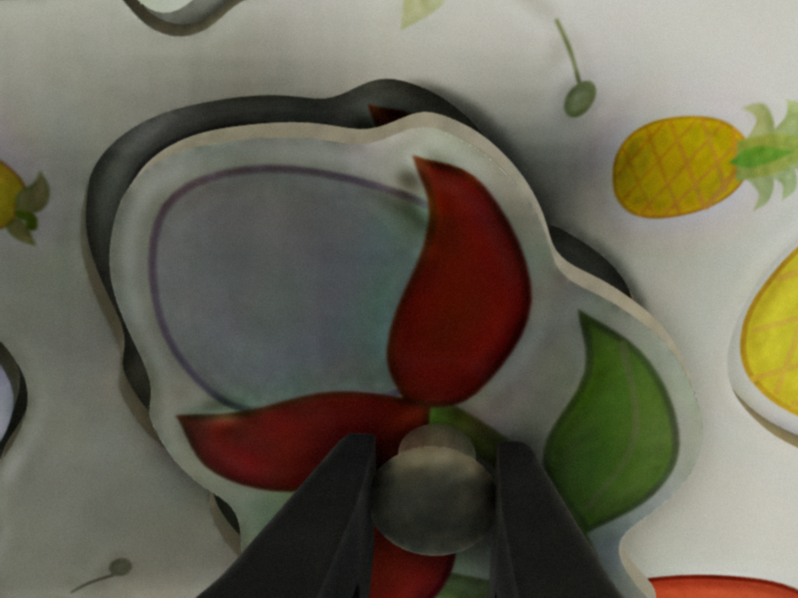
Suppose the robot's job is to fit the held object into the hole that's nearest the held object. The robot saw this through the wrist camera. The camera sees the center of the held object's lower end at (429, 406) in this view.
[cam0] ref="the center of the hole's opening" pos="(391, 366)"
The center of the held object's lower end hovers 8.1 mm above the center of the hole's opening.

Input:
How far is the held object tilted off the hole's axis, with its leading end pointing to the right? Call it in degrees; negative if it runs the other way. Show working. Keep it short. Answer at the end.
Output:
Leading end at (429, 406)
10 mm back along its center line: (423, 466)
If it were straight, that would be at (441, 468)
The difference has a component of 17.5 px to the left
At about 10.07 px/mm, that's 17.5 / 10.07 = 1.7 mm
Its back end leans asin(1.7 / 10) = 10° that way, so its leading end points to the right
So: +10
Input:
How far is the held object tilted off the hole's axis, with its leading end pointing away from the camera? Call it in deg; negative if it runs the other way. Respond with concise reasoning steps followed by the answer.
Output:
If it were straight, the held object would be seen about 39° from end-on
It's seen about 37° from end-on
Its back end leans 39 - 37 = 2° nearer to the camera, so its leading end points further from the camera
So: +2
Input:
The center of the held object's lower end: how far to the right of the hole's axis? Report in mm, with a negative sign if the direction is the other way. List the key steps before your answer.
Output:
Leading end at (429, 406), hole at (391, 366)
Gap along the axis ≈ 8.1 mm
Pushed straight in, it lands at (420, 362)
Its miss has a component of 29.0 px to the right
Scale that way ≈ 8.83 px/mm
Offset = 29.0 / 8.83 = 3.3 mm
So: +3.3
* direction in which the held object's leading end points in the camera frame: [0.00, -0.45, 0.89]
